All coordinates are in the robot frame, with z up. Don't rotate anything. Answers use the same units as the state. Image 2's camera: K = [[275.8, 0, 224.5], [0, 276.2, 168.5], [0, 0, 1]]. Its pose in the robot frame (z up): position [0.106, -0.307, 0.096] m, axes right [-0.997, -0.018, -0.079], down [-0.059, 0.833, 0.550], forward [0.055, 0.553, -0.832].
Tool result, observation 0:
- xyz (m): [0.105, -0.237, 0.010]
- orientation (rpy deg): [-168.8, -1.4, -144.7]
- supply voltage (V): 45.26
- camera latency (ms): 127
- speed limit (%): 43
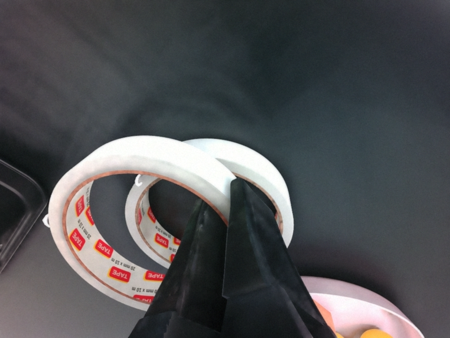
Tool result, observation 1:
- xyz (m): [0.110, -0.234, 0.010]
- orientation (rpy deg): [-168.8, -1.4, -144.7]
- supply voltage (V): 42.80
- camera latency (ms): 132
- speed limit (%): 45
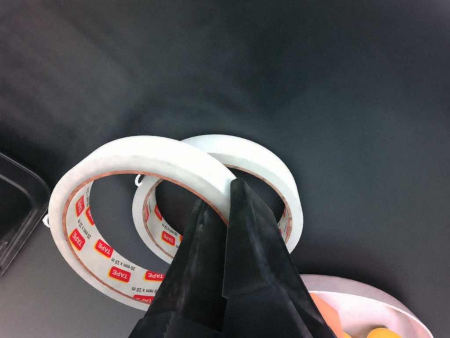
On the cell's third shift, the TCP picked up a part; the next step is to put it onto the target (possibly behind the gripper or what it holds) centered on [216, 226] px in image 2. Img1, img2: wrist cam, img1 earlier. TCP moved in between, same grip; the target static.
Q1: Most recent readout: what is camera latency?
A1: 132 ms
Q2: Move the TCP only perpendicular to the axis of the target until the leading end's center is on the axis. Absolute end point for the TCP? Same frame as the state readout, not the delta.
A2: [0.085, -0.225, 0.010]
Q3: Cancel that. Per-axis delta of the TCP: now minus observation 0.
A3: [0.005, 0.003, 0.000]
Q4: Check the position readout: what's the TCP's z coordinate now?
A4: 0.010
